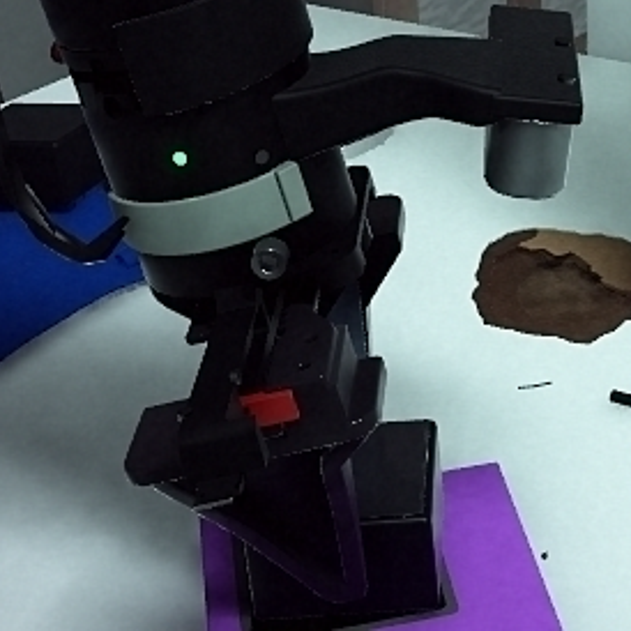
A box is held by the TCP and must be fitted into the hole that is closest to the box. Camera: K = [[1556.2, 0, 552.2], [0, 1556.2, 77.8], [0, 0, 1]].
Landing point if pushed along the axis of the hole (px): x=354, y=566
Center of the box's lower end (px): x=354, y=559
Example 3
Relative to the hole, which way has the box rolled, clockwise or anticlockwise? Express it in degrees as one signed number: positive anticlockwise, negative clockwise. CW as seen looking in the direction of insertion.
-12
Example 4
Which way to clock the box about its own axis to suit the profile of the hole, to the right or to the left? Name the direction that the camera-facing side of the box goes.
Right
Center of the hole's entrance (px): x=340, y=568
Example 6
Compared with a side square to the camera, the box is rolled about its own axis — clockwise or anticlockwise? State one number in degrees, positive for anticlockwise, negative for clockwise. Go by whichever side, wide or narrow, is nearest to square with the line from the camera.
-9
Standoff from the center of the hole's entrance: 0.002 m
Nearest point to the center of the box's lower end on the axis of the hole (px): x=339, y=561
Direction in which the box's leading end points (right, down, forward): [0.05, 0.93, 0.36]
